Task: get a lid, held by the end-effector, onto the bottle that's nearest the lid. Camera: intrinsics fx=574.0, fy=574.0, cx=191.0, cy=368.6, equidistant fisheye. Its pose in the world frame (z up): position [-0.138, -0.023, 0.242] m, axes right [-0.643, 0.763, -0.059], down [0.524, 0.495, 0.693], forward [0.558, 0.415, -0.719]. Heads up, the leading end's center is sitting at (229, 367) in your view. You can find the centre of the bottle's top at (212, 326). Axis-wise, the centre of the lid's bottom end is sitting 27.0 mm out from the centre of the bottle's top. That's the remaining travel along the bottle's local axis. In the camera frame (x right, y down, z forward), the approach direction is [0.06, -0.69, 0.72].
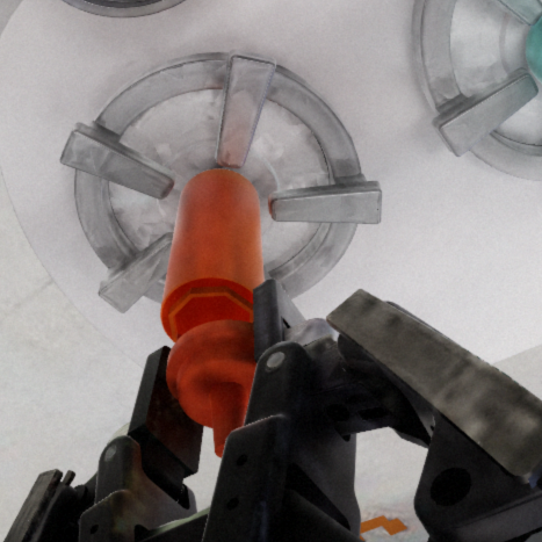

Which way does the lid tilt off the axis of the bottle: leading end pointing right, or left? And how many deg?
0 deg
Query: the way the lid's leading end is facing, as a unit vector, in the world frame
[0.04, 0.03, -1.00]
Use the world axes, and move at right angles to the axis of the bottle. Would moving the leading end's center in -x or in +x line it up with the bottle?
+x
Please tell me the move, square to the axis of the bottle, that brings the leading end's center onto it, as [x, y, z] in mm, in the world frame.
[9.3, 0.7, 0.0]
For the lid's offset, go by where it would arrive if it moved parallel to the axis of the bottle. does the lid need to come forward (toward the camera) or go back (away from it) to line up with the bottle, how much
back, 7.5 mm
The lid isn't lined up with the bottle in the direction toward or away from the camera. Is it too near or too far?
Too near
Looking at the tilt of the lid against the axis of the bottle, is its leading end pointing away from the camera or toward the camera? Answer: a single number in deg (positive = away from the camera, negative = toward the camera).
3
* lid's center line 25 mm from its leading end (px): (228, 432)
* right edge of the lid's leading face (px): (290, 369)
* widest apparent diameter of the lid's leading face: 123 px
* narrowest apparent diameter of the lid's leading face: 94 px
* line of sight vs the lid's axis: 41 deg
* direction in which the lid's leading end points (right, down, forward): [0.06, -0.65, 0.76]
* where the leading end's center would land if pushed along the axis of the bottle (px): (230, 309)
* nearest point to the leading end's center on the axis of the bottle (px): (209, 385)
